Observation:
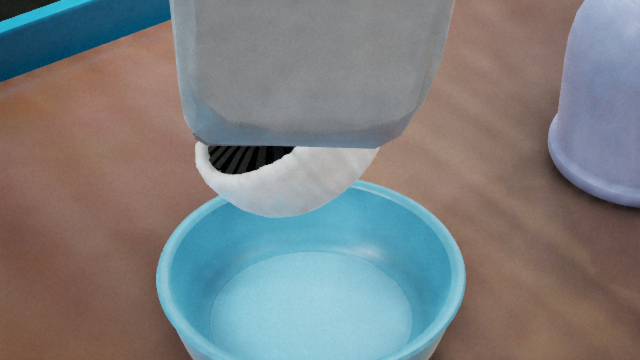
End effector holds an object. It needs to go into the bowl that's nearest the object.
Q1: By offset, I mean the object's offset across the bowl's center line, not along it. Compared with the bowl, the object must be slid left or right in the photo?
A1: Left
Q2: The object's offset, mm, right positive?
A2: 3.0 mm
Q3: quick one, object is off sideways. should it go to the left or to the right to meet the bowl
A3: to the left
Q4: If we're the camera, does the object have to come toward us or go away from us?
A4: toward us
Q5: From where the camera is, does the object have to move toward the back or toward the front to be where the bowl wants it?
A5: front
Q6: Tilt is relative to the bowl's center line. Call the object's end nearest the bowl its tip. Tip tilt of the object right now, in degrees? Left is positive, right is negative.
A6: -34°
